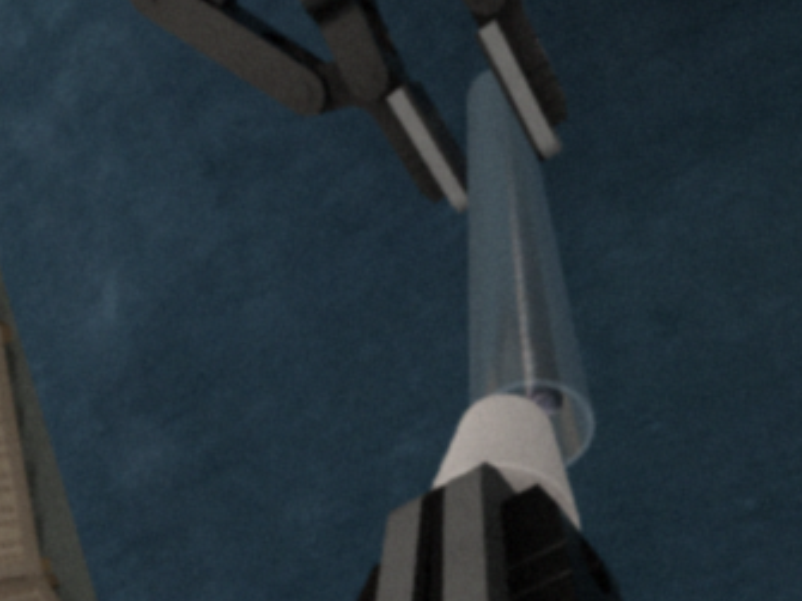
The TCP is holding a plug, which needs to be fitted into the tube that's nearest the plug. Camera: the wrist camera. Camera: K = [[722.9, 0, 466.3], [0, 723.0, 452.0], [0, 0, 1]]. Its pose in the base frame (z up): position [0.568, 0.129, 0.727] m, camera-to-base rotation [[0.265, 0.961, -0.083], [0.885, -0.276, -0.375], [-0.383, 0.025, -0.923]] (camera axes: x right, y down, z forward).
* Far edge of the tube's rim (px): [535, 473]

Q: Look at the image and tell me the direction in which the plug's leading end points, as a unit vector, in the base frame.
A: [-0.55, -0.11, -0.83]

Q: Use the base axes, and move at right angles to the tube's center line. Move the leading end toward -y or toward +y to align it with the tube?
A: +y
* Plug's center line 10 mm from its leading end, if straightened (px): [508, 476]

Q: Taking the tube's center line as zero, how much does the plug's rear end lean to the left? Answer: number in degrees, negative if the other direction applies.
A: +3
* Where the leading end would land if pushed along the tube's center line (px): [504, 418]
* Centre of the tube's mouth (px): [532, 432]

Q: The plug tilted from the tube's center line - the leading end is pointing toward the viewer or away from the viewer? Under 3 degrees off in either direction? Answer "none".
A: Away

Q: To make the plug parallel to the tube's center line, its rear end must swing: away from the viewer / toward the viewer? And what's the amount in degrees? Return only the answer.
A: Away, 10 degrees
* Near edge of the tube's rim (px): [528, 387]

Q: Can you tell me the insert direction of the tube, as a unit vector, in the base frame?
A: [-0.69, -0.11, -0.72]

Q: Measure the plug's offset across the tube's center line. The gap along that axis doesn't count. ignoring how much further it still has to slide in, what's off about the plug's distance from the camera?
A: it's too close
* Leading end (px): [505, 434]
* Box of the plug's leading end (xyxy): [458, 391, 553, 473]
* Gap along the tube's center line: 4 mm
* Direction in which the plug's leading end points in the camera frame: [0.08, -0.52, 0.85]
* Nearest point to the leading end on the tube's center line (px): [534, 448]
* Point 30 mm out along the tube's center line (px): [547, 570]
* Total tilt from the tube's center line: 10 degrees
